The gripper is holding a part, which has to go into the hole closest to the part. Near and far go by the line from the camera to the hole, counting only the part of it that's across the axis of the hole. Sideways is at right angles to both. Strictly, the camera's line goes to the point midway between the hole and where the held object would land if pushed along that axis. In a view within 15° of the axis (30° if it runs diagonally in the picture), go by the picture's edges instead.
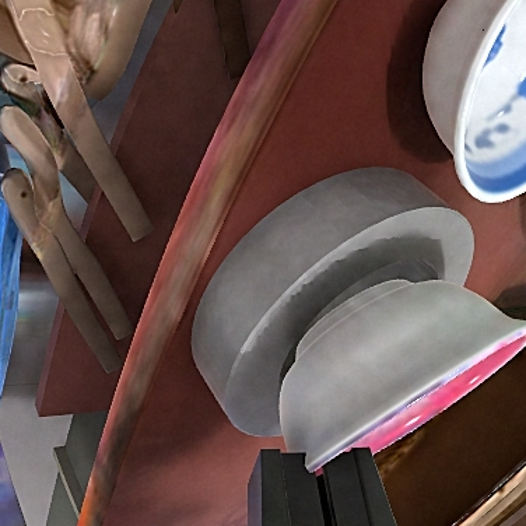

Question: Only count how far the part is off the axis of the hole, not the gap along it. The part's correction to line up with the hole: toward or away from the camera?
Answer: Away
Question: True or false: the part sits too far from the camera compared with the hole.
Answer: False
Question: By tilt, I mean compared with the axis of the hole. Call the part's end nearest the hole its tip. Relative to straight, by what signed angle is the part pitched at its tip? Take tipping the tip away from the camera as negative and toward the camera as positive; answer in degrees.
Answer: +9°
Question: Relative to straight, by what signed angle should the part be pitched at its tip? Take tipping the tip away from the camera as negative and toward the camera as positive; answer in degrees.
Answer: -9°
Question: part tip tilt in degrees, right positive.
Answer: 8
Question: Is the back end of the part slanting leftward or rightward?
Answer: It slants leftward.
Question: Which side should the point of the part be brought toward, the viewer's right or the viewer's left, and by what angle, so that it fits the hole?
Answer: The viewer's left, 8°
